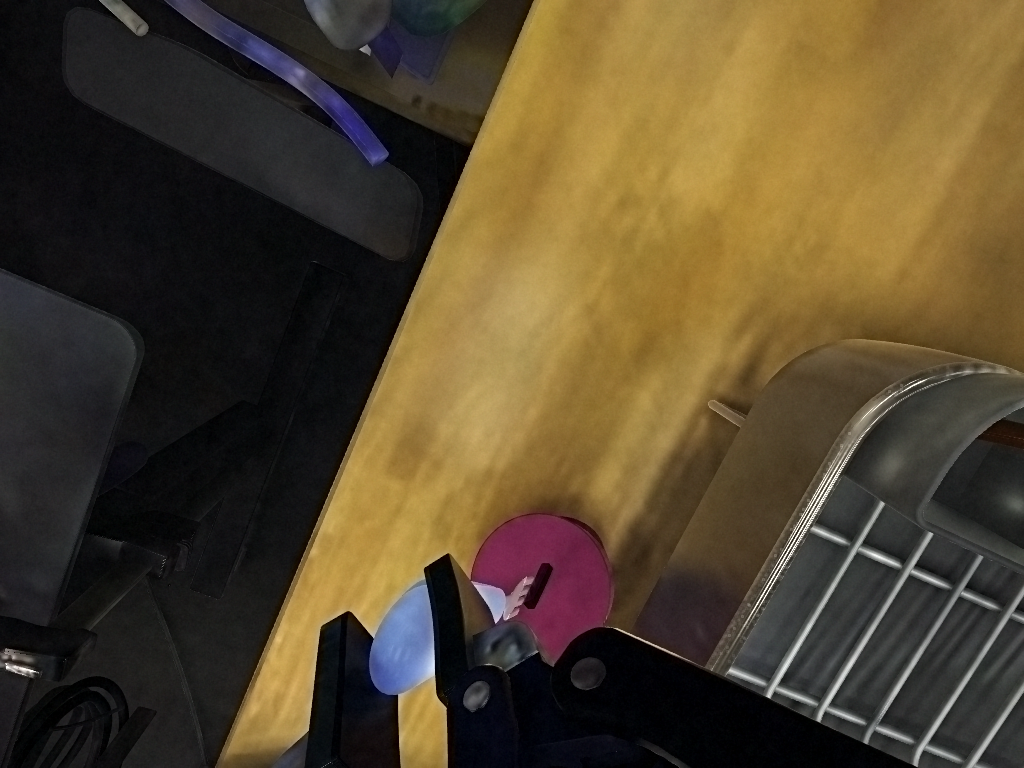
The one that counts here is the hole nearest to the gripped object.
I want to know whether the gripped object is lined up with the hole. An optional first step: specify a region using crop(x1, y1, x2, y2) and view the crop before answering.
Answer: crop(480, 540, 580, 640)
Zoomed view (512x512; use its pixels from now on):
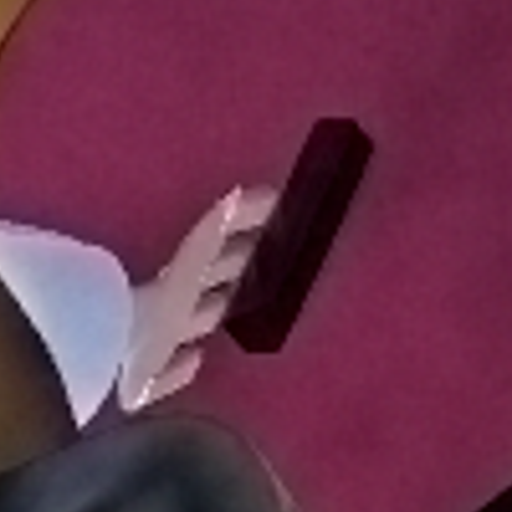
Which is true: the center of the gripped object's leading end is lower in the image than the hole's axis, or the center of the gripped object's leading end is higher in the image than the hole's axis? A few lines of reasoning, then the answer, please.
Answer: Leading end at [227, 283], hole at [299, 234]
Gap along the axis ≈ 28.0 mm
Pushed straight in, it lands at [283, 266]
Its miss has a component of 32.4 px down in the image
Scale that way ≈ 11.25 px/mm
Offset = 32.4 / 11.25 = 2.9 mm
=> Lower
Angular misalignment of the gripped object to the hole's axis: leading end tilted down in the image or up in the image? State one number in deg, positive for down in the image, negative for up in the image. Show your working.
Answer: Leading end at [227, 283]
50 mm back along its center line: [85, 336]
If it were straight, that would be at [89, 323]
The difference has a component of 13.3 px down in the image
At about 15.39 px/mm, that's 13.3 / 15.39 = 0.9 mm
Its tail end leans asin(0.9 / 50) = 1° that way, so its leading end points up in the image
=> -1
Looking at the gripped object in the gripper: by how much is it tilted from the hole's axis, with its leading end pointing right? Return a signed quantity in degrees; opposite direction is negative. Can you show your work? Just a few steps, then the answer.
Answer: Leading end at [227, 283]
50 mm back along its center line: [85, 336]
If it were straight, that would be at [89, 323]
The difference has a component of 3.9 px left
At about 14.01 px/mm, that's 3.9 / 14.01 = 0.3 mm
Its tail end leans asin(0.3 / 50) = 0° that way
=> 0
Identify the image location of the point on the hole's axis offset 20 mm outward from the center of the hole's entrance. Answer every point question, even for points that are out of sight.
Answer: [260, 243]
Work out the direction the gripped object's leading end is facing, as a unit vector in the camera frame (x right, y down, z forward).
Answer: [0.22, 0.27, 0.94]
